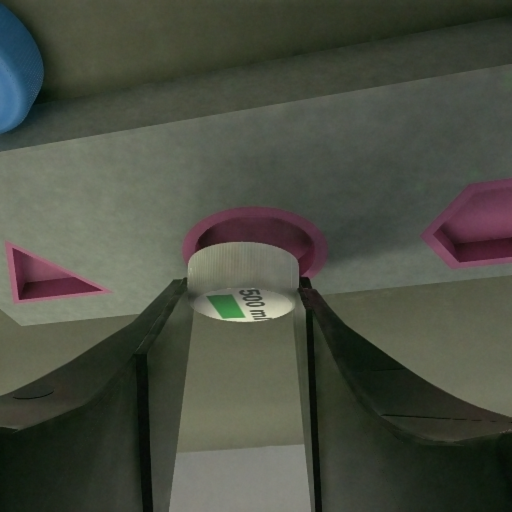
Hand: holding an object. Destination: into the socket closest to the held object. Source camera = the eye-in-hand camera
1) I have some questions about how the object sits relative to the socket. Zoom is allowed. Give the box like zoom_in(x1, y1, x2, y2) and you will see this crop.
zoom_in(130, 130, 370, 370)
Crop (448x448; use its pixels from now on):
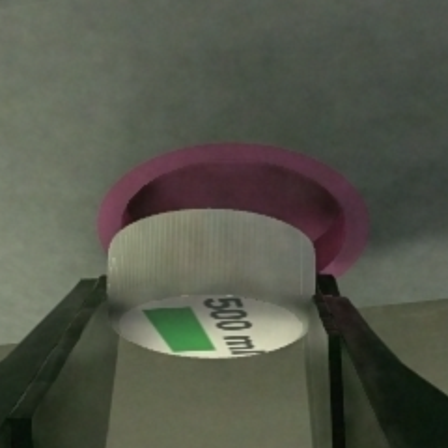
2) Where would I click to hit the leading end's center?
(212, 255)
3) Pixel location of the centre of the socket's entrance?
(233, 234)
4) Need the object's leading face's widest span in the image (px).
206 px
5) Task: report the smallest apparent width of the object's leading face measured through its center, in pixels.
85 px
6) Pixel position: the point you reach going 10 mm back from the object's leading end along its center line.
(211, 314)
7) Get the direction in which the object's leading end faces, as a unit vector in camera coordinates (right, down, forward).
[0.00, -0.90, 0.43]
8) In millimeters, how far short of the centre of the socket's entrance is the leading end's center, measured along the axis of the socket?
6.1 mm
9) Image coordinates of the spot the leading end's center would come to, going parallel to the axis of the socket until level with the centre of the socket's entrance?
(212, 225)
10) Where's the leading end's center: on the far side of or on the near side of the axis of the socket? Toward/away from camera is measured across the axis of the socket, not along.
Near side
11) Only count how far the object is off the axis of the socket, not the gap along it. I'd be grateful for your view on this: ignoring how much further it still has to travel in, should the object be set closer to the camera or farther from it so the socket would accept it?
farther
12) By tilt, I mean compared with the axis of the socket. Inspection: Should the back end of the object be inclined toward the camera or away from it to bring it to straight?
The back end should be inclined 11° toward the camera.
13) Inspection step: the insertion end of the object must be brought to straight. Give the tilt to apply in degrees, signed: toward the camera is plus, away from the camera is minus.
-11°
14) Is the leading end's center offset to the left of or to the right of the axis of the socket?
Left
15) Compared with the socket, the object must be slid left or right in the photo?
Right
